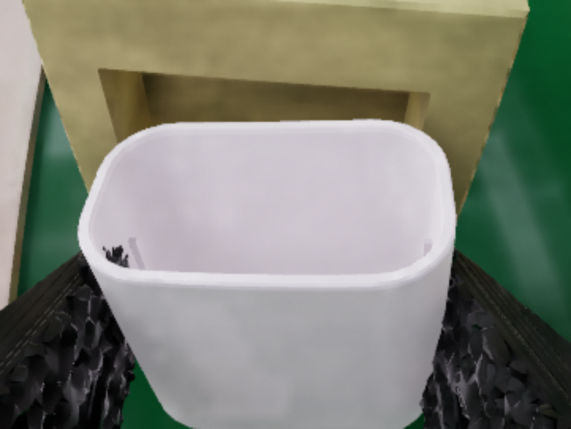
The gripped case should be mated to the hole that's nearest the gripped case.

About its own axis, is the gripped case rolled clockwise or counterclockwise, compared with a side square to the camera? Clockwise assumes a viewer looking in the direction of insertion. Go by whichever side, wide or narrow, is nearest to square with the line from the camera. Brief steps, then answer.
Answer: Across its leading end, its midline runs from (175, 221) to (406, 221)
Square to the camera, that would run from (173, 209) to (404, 233)
So it's rolled about 9° counterclockwise
Final answer: Counterclockwise
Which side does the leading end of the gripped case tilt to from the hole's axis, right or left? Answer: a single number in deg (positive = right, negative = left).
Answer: 0
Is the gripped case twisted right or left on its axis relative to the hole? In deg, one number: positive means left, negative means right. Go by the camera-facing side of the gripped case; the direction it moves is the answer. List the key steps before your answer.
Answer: Across its leading end, its midline runs from (175, 221) to (406, 221)
Matched to the hole, that would run from (173, 213) to (405, 229)
So it's rolled about 6° left
Final answer: 6
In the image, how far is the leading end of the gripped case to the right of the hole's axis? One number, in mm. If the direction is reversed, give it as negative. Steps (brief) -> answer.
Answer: Leading end at (288, 223), hole at (263, 175)
Gap along the axis ≈ 7.9 mm
Pushed straight in, it lands at (293, 181)
Its miss has a component of 30.5 px right
Scale that way ≈ 6.27 px/mm
Offset = 30.5 / 6.27 = 4.9 mm
Final answer: 4.9
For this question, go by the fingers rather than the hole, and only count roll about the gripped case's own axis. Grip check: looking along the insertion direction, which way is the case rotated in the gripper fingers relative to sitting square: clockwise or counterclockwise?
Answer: Counterclockwise
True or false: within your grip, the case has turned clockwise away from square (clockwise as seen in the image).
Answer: False
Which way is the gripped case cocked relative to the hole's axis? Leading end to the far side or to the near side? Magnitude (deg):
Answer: Far side, 9°
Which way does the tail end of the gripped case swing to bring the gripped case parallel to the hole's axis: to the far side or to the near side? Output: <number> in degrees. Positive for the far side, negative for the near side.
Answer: 9
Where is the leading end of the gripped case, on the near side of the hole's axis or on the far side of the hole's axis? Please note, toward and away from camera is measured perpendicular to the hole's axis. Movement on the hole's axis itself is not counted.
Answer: Far side
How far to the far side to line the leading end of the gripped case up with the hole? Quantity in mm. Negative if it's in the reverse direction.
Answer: -0.8
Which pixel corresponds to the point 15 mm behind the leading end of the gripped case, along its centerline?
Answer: (280, 303)
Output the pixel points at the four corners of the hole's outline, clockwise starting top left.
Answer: (97, 68), (431, 92), (391, 252), (143, 230)
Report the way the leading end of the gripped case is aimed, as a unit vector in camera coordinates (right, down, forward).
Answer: [0.07, -0.56, 0.83]
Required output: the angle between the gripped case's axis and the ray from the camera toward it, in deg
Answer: 50°
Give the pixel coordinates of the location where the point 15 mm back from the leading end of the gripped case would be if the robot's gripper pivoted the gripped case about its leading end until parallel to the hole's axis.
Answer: (279, 311)
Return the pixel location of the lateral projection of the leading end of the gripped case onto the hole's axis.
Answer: (257, 216)
